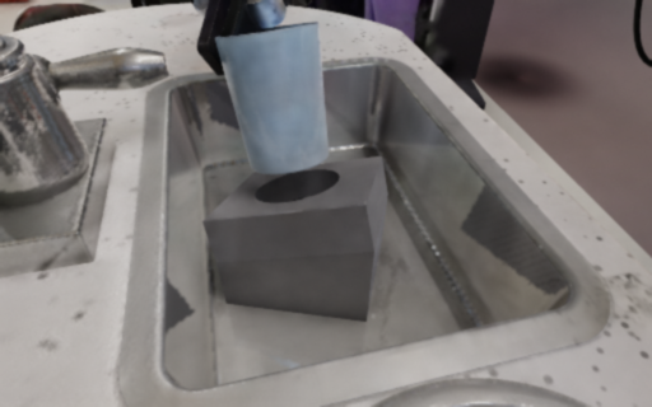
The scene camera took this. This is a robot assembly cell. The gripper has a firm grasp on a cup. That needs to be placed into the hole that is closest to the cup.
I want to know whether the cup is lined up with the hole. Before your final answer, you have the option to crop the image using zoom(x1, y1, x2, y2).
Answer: zoom(140, 0, 430, 290)
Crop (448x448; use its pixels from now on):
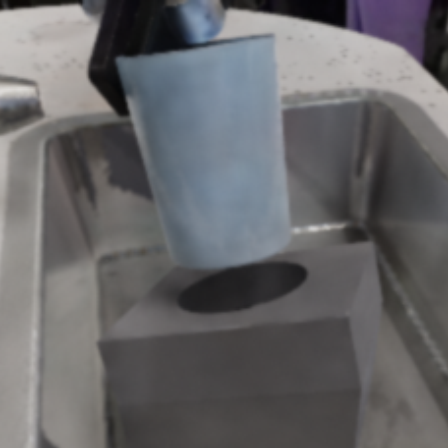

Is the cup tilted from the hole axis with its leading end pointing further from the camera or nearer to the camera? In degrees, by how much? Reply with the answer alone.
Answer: further, 3 degrees

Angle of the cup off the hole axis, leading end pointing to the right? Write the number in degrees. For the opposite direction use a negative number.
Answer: -4

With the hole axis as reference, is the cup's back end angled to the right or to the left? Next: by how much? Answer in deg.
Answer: right, 4 degrees
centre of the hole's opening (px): [242, 285]
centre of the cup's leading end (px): [231, 248]
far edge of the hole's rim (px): [237, 266]
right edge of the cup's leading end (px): [291, 237]
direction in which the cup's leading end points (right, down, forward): [0.13, 0.90, 0.41]
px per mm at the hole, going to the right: 2.9

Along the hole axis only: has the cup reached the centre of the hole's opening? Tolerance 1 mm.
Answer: no
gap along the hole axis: 13.9 mm
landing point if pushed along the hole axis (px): [240, 285]
